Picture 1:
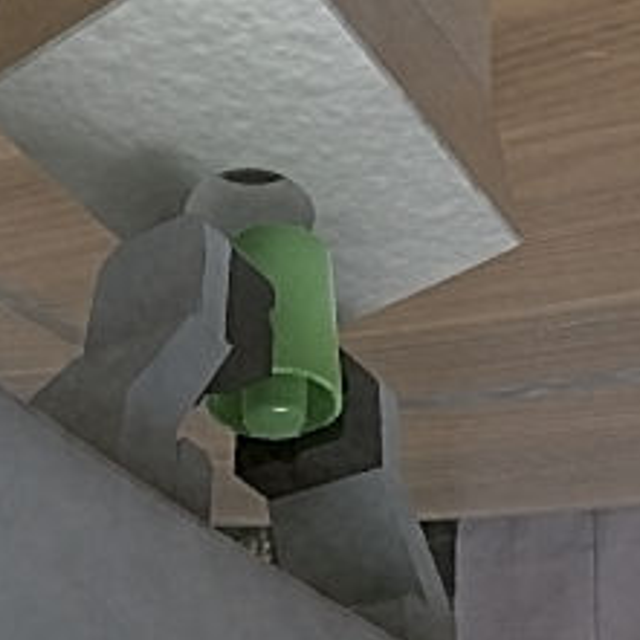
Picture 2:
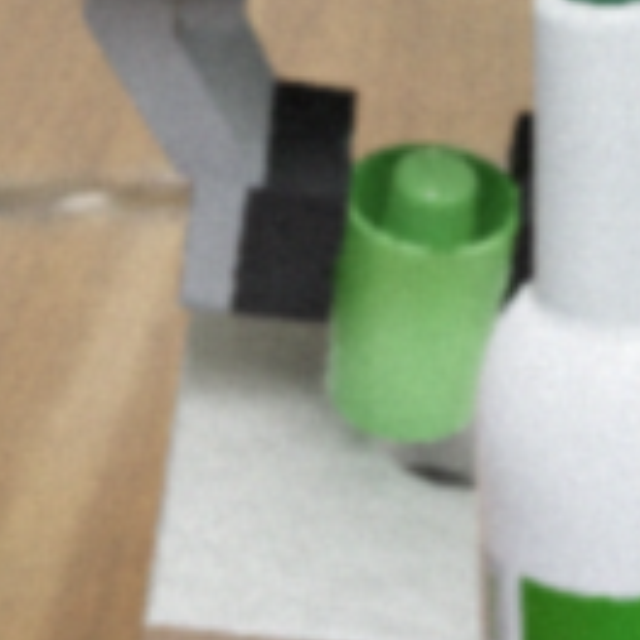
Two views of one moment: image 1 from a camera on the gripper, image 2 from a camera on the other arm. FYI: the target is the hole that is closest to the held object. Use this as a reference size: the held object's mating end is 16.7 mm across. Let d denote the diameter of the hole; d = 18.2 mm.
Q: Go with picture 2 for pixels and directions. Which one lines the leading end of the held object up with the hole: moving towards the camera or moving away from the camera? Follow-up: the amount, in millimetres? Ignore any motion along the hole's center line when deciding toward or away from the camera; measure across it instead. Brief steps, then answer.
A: Picture 2: leading end at (404, 388), hole at (456, 420)
Picture 1: leading end at (275, 258), hole at (249, 216)
Let g be the gap along the axis, d the offset away from picture 2's camera, and s the offset to the right in picture 2
s ≈ -5.7 mm
In picture 2 it looks 1.8 mm out along the axis: 0.72 g + 0.7 d + 0.01 s = 1.8
In picture 1 it looks 3.8 mm across the axis (right is positive): -0.88 d - 0.48 s = 3.8
Solving: g = 3.8 mm, d = -1.2 mm
Final answer: away, 1.2 mm
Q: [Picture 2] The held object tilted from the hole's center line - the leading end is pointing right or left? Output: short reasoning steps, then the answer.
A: Leading end at (404, 388)
20 mm back along its center line: (427, 231)
If it were straight, that would be at (438, 236)
The difference has a component of 12.3 px left
At about 10.59 px/mm, that's 12.3 / 10.59 = 1.2 mm
Its tail end leans asin(1.2 / 20) = 3° that way, so its leading end points right
Final answer: right
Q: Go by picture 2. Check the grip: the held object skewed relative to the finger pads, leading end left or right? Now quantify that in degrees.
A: right, 2°
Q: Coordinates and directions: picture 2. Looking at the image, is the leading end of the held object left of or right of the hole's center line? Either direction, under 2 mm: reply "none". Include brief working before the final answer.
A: Leading end at (404, 388), hole at (456, 420)
Gap along the axis ≈ 3.8 mm
Pushed straight in, it lands at (398, 415)
Its miss has a component of 57.0 px left
Scale that way ≈ 10.0 px/mm
Offset = 57.0 / 10.0 = 5.7 mm
Final answer: left
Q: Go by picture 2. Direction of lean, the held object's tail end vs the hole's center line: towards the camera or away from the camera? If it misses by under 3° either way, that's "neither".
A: neither
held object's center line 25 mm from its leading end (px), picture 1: (274, 411)
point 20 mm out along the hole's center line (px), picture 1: (245, 326)
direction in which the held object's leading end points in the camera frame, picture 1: [0.01, -0.67, 0.74]
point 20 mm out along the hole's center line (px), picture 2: (492, 272)
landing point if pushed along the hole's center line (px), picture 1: (275, 239)
